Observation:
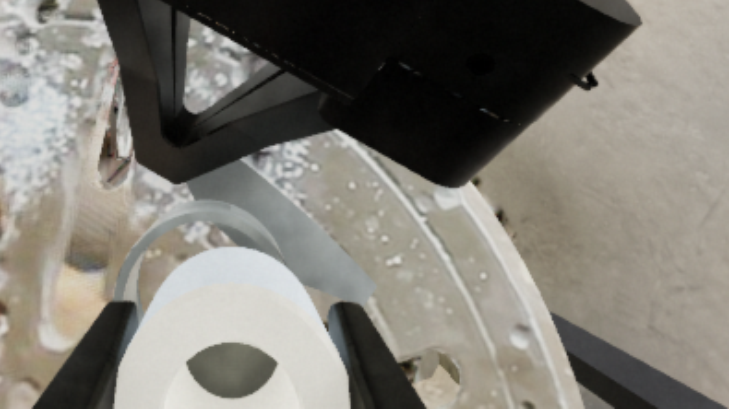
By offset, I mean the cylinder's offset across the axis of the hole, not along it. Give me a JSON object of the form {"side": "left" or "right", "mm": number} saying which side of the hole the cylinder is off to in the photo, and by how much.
{"side": "right", "mm": 6.2}
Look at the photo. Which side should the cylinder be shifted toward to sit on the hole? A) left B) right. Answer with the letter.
A
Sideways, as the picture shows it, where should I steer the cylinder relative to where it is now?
Further left
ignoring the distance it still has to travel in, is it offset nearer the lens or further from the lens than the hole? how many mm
further from the lens, 2.6 mm
